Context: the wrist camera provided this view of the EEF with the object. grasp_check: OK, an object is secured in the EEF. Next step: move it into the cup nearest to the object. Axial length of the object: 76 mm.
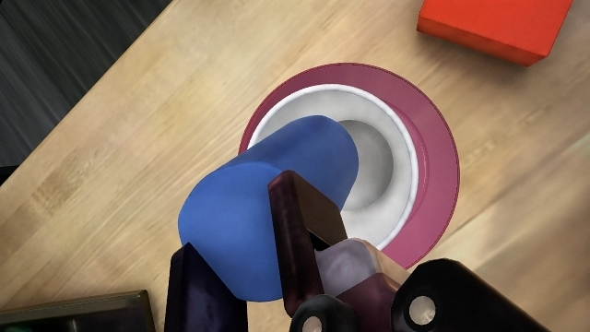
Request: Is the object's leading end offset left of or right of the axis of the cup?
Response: Left
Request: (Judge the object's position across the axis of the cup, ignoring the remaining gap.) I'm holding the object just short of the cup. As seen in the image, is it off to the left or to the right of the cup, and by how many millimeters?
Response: To the left, 4.6 mm
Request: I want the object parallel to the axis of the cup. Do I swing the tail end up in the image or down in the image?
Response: Up
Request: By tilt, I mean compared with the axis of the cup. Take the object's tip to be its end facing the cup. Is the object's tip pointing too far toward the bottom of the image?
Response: No
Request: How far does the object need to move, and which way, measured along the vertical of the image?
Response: 7.7 mm toward the bottom
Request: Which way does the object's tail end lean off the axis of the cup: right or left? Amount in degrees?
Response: Left, 1°
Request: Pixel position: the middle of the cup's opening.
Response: x=325, y=177
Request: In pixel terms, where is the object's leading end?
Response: x=312, y=161
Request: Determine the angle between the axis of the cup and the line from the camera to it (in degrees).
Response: 11°
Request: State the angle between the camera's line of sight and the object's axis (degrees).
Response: 19°
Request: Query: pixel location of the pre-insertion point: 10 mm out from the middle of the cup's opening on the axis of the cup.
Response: x=321, y=180
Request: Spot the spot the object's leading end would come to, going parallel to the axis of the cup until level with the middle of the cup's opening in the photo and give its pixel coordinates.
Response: x=315, y=160
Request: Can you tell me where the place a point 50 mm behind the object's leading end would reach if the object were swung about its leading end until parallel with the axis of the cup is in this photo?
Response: x=280, y=169
